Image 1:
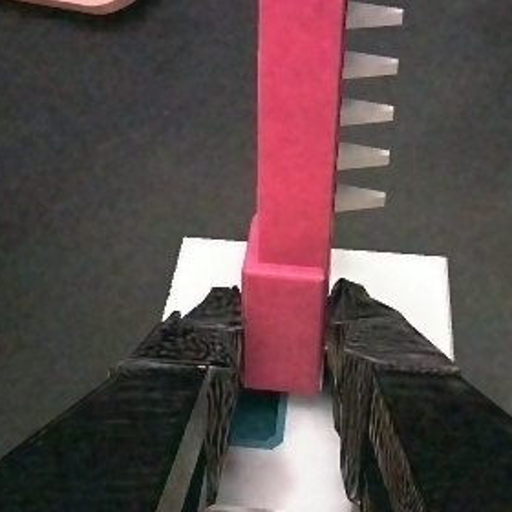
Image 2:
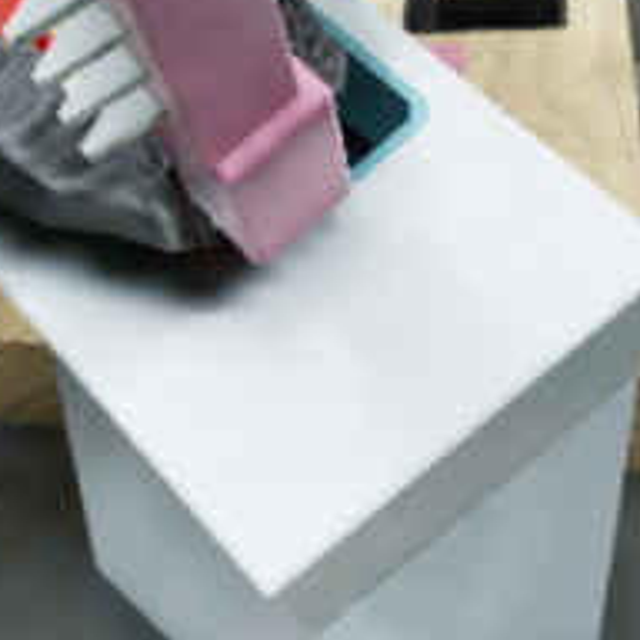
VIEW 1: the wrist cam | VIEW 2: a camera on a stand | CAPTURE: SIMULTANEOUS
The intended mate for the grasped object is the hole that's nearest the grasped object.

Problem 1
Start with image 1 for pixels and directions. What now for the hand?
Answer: Shift the grasped object 8.7 mm left and 3.8 mm towards the camera. Then slide it straight in.

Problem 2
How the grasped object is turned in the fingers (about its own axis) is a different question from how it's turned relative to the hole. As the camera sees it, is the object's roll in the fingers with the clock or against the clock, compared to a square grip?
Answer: with the clock

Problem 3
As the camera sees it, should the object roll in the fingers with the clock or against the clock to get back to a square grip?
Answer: against the clock
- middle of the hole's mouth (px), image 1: (228, 389)
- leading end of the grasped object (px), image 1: (285, 361)
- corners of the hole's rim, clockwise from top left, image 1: (187, 342), (285, 350), (274, 441), (167, 432)
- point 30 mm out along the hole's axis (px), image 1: (227, 240)
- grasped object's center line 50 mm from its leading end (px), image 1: (293, 85)
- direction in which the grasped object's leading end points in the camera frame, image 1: [-0.02, 0.84, 0.54]
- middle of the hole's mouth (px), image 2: (295, 108)
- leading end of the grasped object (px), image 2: (261, 184)
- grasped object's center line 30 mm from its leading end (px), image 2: (212, 56)
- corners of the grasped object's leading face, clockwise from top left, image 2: (169, 177), (260, 100), (358, 191), (262, 272)
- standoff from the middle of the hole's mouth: 2.2 mm
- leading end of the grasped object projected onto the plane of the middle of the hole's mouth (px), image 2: (264, 192)
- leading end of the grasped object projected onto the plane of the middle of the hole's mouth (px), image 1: (284, 370)
